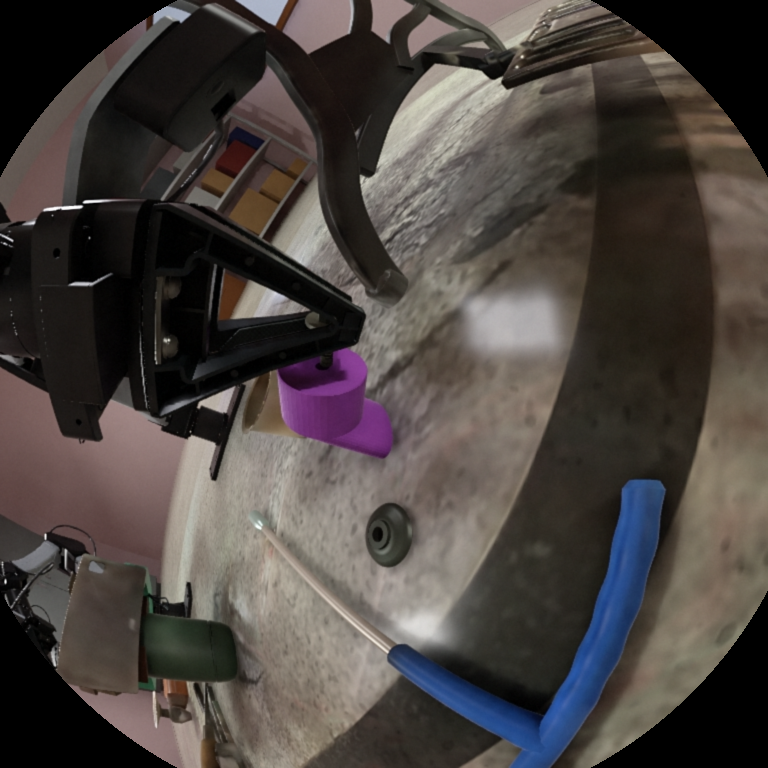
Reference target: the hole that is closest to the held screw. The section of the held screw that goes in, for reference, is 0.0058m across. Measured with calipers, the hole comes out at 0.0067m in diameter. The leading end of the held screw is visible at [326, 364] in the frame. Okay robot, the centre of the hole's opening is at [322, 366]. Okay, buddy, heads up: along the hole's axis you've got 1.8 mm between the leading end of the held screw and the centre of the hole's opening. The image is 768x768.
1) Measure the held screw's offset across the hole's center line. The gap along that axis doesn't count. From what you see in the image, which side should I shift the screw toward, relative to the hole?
The left

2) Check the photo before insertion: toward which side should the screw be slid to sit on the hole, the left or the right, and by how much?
The left, 1.8 mm

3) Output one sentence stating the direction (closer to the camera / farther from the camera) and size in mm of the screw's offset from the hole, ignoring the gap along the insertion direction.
The screw is 1.5 mm closer to the camera.

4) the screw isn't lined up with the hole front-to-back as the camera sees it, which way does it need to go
back, away from the camera

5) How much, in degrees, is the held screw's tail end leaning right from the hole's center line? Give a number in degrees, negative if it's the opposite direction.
+1
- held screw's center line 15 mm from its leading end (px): [327, 335]
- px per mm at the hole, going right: 2.2
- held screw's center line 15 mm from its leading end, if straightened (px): [327, 335]
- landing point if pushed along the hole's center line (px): [326, 368]
